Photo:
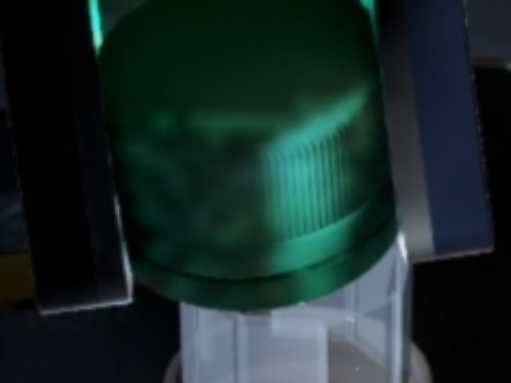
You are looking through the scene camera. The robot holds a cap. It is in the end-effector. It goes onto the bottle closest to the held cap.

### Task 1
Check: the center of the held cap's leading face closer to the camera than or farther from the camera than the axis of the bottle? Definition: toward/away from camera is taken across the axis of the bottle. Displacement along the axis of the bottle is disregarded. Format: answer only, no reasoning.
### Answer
closer

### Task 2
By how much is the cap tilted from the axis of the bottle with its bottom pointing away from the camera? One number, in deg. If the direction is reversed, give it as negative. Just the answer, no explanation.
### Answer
7

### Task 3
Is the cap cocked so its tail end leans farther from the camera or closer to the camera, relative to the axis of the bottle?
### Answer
closer

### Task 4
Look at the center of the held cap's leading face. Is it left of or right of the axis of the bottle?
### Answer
left
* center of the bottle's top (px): (295, 263)
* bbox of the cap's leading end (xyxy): [114, 127, 405, 313]
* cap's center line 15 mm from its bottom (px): (242, 79)
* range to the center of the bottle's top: 25.9 cm
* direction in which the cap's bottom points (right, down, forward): [0.00, 0.80, 0.61]
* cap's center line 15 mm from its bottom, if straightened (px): (258, 66)
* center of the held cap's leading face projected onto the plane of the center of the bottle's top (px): (261, 270)
